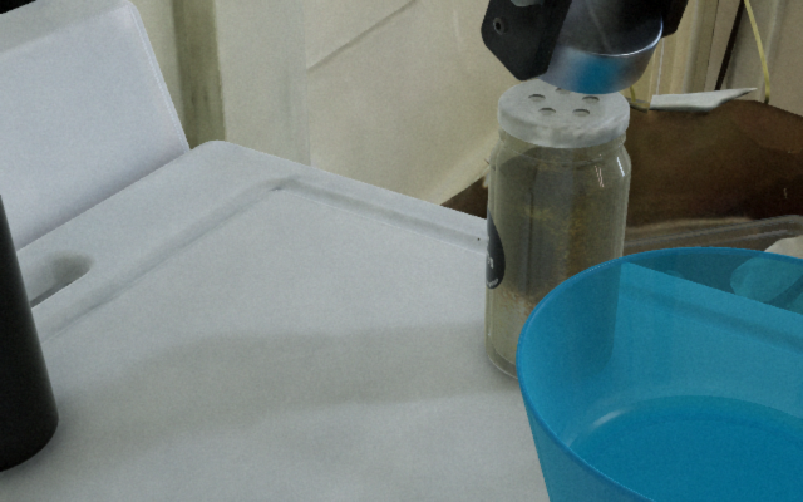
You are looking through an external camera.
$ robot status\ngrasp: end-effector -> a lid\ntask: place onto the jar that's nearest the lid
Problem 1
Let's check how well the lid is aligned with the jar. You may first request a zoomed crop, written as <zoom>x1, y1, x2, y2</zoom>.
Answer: <zoom>440, 0, 700, 260</zoom>
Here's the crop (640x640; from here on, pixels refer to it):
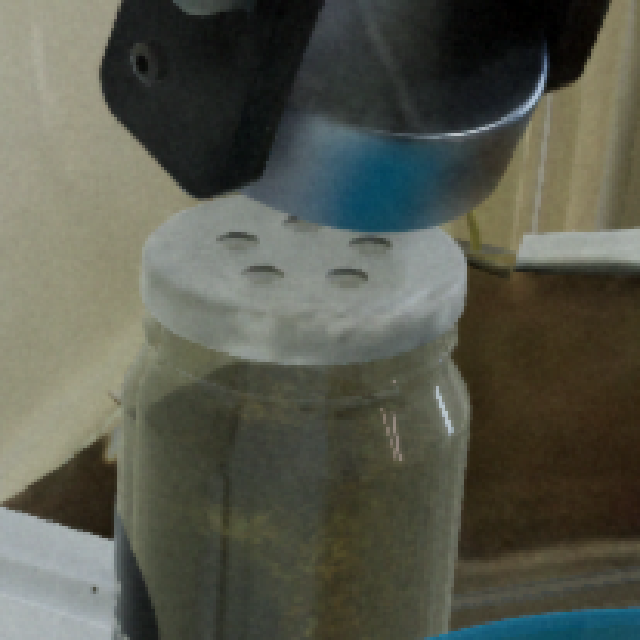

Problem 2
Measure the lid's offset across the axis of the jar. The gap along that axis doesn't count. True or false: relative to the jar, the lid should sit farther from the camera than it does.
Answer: False

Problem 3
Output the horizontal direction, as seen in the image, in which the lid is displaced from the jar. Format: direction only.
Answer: right

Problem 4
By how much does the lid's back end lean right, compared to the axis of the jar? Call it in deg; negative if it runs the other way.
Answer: 15

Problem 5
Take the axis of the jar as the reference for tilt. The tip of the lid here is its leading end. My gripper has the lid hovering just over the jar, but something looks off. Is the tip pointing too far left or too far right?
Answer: Too far left.

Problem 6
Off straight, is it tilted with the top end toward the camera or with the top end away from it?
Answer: Top toward

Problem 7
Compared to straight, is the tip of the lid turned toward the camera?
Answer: No

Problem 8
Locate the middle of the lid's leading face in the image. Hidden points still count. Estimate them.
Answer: [324, 103]

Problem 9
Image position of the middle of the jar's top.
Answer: [304, 251]

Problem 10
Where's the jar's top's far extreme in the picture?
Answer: [309, 187]

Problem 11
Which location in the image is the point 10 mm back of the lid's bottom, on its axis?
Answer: [351, 36]

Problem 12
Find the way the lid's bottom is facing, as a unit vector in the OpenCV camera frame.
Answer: [-0.21, 0.63, 0.75]

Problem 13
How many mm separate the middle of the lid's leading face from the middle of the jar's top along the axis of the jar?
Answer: 18 mm

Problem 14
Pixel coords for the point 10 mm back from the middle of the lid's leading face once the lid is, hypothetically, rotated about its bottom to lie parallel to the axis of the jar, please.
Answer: [329, 20]

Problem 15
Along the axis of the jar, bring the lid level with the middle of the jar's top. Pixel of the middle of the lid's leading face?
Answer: [314, 245]
